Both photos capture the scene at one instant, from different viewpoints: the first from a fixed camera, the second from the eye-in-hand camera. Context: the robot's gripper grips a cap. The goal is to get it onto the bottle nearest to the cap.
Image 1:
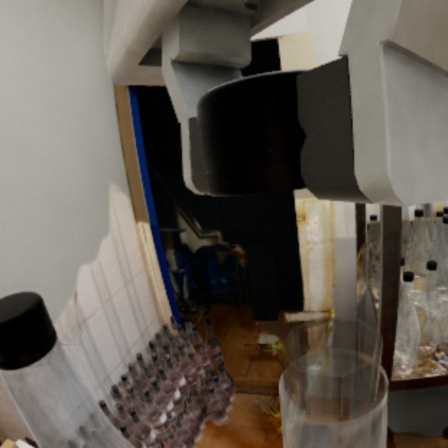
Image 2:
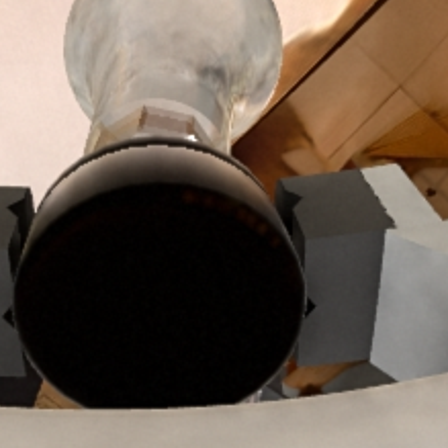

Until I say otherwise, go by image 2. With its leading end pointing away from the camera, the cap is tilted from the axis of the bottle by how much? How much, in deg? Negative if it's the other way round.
0

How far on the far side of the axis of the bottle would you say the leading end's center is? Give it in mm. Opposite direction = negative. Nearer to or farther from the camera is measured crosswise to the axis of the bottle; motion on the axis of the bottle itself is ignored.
-6.7

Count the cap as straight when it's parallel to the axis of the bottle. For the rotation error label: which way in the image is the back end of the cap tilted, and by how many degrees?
Right, 5°

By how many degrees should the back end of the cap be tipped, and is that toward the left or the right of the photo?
5°, toward the left.
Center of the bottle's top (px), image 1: (332, 343)
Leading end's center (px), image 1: (289, 181)
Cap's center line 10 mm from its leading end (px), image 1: (281, 128)
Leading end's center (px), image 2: (156, 248)
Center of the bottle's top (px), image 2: (151, 190)
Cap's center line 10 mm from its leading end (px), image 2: (158, 287)
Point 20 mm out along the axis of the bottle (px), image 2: (143, 236)
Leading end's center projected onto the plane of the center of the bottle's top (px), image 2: (168, 156)
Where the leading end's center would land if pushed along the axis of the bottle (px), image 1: (303, 349)

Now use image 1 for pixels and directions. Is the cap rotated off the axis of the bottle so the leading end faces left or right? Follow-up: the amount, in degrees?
2° right
